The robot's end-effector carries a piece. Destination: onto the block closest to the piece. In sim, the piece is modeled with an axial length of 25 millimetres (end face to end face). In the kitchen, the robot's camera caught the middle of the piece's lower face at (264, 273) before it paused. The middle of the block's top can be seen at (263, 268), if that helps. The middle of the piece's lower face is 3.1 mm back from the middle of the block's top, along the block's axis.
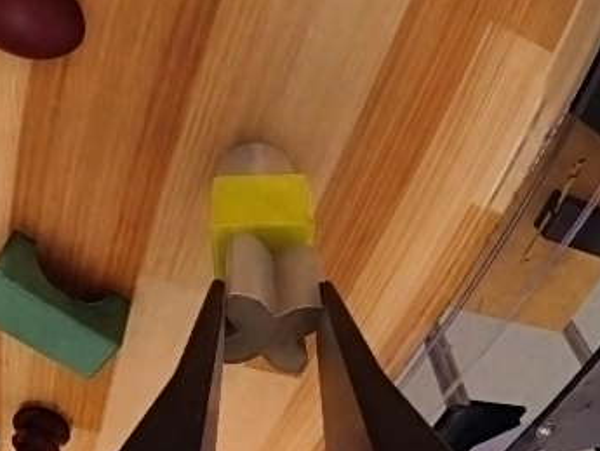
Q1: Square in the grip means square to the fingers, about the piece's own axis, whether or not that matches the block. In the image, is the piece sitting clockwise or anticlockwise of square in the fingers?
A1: clockwise
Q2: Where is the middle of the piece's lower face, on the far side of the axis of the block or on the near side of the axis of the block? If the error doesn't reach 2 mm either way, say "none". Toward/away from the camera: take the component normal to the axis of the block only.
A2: none
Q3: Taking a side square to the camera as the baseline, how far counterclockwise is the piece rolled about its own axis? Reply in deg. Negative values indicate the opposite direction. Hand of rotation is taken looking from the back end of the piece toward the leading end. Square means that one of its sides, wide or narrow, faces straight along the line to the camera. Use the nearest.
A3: -16.6
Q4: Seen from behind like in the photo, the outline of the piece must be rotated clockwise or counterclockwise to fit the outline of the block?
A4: counterclockwise
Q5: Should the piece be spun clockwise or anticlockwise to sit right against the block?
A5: anticlockwise
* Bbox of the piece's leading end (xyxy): [213, 230, 319, 311]
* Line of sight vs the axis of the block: 37.5 deg
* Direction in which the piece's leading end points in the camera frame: [-0.04, -0.50, 0.87]
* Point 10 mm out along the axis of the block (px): (264, 290)
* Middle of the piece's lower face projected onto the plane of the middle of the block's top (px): (264, 266)
